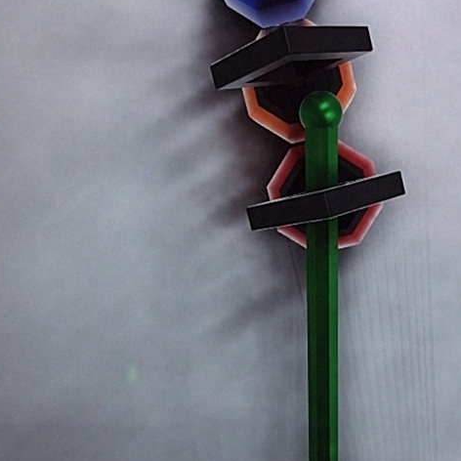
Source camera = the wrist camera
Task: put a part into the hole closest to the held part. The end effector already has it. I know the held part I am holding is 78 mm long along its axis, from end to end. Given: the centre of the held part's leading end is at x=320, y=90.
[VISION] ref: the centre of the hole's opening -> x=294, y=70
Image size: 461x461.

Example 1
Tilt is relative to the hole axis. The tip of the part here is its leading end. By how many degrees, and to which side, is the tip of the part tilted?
13° to the right

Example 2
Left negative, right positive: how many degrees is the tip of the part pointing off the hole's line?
13°
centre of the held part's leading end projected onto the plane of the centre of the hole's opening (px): x=315, y=69

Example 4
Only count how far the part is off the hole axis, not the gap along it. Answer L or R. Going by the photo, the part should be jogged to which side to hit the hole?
L

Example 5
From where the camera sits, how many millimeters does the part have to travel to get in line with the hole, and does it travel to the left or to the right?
2.6 mm, to the left
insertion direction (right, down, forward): [-0.24, -0.97, -0.10]
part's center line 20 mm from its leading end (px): x=322, y=250
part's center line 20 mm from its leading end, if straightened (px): x=358, y=248
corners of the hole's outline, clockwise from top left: x=245, y=82, x=291, y=60, x=343, y=57, x=296, y=78

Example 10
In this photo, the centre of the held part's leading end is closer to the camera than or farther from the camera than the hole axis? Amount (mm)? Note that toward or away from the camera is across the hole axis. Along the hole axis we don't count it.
2.8 mm farther

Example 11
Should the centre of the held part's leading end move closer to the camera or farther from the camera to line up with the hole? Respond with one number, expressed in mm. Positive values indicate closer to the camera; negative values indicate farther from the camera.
2.8

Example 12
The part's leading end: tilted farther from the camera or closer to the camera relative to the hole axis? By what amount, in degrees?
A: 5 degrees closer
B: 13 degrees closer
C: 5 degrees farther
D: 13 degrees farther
A
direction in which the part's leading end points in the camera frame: [-0.01, -0.98, -0.19]
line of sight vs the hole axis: 80 degrees
